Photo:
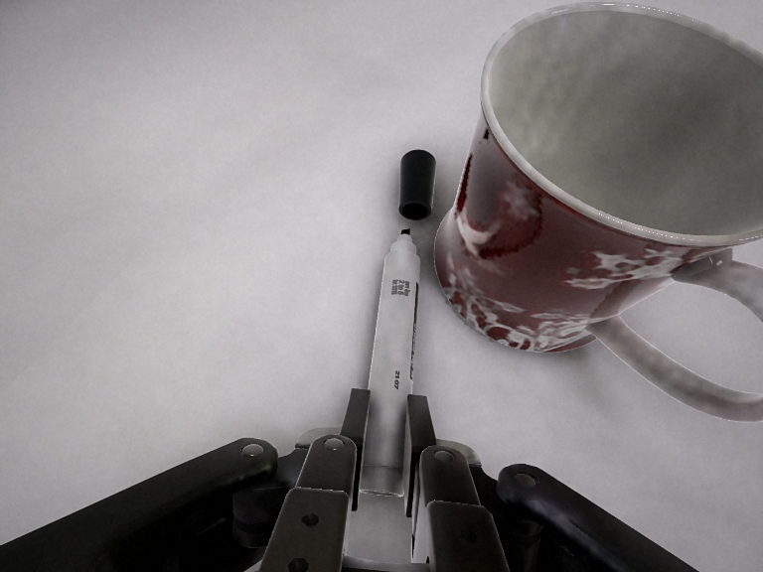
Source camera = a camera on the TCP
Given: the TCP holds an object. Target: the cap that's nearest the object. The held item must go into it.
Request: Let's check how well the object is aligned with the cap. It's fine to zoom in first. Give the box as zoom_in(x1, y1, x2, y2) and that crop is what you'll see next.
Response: zoom_in(360, 200, 470, 310)
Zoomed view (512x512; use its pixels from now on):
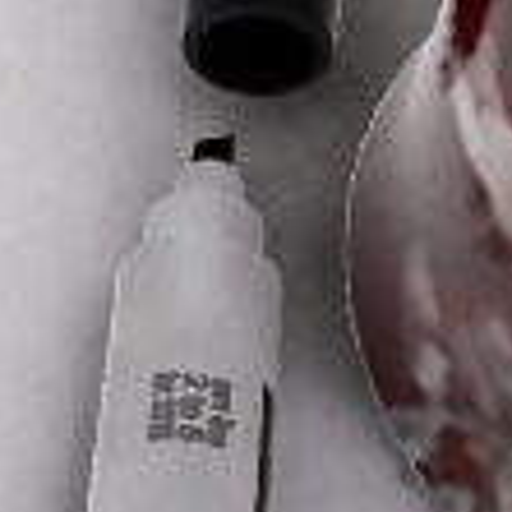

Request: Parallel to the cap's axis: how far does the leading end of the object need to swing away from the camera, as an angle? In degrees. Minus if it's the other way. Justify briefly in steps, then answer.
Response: Leading end at x=218, y=139
30 mm back along its center line: x=196, y=371
If it were straight, that would be at x=195, y=392
The difference has a component of 18.3 px closer to the camera
At about 4.5 px/mm, that's 18.3 / 4.5 = 4.1 mm
Its back end leans asin(4.1 / 30) = 8° that way, so its leading end points farther from the camera
Final answer: -8
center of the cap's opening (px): x=257, y=53
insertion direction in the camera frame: [0.10, -0.90, 0.43]
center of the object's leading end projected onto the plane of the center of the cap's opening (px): x=225, y=60
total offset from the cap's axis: 3.7 mm
